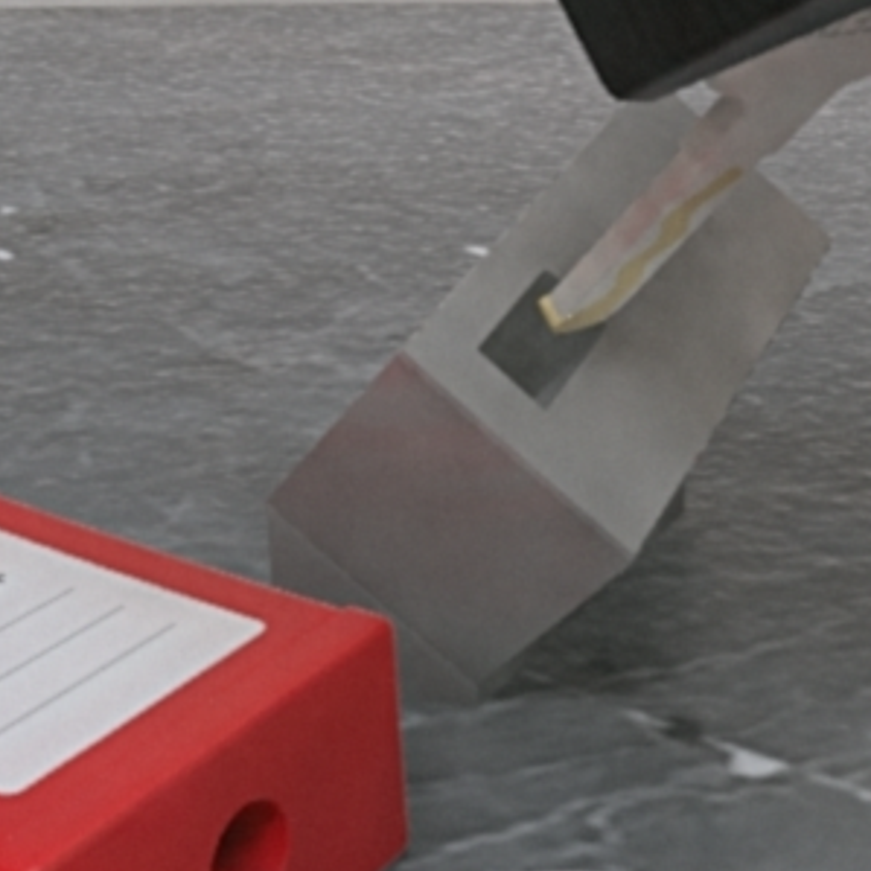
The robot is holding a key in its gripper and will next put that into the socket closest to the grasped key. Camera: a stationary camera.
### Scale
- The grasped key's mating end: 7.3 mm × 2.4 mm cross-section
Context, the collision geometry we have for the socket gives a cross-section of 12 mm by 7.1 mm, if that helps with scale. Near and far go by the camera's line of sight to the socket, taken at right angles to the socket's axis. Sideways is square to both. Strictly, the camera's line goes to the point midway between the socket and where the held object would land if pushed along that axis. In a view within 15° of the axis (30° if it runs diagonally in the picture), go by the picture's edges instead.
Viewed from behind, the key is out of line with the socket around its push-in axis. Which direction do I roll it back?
Counterclockwise
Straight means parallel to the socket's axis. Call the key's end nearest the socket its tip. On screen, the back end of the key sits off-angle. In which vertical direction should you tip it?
Down
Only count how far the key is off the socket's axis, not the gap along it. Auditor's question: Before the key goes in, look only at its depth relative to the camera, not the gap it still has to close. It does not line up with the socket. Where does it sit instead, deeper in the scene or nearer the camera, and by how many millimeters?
Deeper in the scene, 1.9 mm
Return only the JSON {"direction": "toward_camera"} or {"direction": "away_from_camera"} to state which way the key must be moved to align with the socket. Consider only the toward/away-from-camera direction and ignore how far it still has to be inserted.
{"direction": "toward_camera"}
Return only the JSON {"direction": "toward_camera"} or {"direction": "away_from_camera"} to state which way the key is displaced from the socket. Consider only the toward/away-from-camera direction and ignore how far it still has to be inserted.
{"direction": "away_from_camera"}
